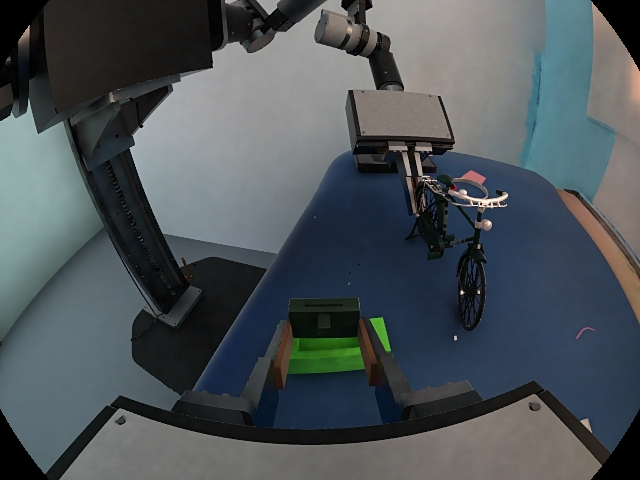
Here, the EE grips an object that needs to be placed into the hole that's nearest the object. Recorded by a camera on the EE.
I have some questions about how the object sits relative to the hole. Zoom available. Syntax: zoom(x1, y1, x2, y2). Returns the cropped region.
zoom(270, 290, 390, 410)
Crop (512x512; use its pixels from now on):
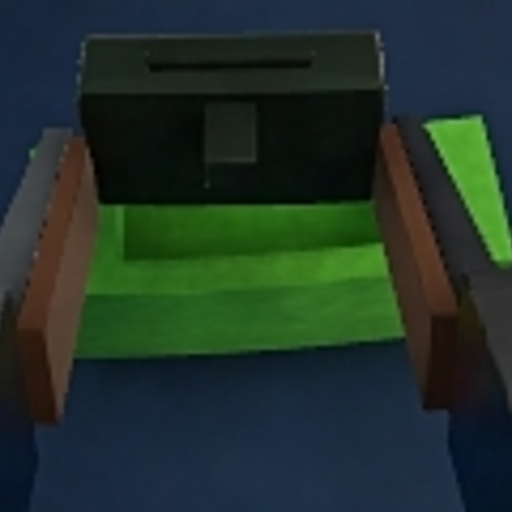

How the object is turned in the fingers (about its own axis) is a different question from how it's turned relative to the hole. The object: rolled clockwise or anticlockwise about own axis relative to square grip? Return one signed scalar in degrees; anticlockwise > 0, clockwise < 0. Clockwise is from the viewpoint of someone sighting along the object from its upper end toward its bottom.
-2
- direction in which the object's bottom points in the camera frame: [0.04, 0.78, 0.62]
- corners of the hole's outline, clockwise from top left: (116, 172), (383, 153), (398, 242), (115, 262)
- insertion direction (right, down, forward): [0.04, 0.78, 0.62]

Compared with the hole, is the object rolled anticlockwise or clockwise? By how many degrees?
3° clockwise

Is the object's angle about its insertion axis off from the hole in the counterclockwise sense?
No.

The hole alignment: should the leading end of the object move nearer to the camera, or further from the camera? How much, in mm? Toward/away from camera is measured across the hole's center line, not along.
1 mm further

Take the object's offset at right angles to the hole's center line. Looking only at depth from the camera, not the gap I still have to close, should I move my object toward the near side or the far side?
Toward the far side.
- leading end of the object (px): (235, 171)
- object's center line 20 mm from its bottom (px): (232, 99)
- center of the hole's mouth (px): (254, 209)
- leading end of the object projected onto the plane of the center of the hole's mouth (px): (238, 217)
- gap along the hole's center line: 16 mm

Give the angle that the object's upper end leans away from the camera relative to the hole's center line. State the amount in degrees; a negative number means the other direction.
0
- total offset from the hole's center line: 3 mm
